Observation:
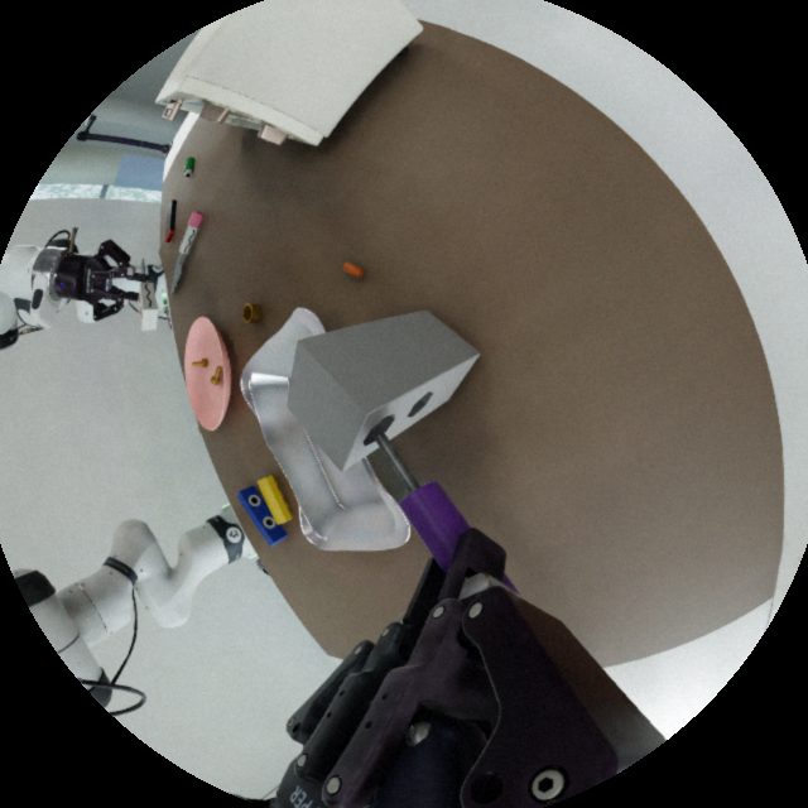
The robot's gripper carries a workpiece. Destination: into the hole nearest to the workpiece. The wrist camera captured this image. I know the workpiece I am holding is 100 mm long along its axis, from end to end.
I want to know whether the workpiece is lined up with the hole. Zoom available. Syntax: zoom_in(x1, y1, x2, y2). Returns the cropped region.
zoom_in(290, 390, 490, 590)
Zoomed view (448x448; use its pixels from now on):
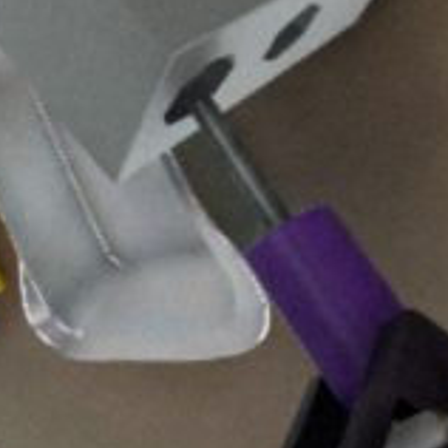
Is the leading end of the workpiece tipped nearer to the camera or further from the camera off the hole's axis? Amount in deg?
13° further
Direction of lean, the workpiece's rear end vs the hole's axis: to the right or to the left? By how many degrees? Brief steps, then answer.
Leading end at (199, 102)
50 mm back along its center line: (325, 290)
If it were straight, that would be at (360, 263)
The difference has a component of 41.4 px to the left
At about 4.86 px/mm, that's 41.4 / 4.86 = 8.5 mm
Its rear end leans asin(8.5 / 50) = 10° that way, so its leading end points to the right
Final answer: 10° left
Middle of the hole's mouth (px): (200, 90)
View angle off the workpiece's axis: 63°
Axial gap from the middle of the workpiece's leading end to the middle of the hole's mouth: 4.1 mm
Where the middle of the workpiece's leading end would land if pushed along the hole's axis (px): (187, 89)
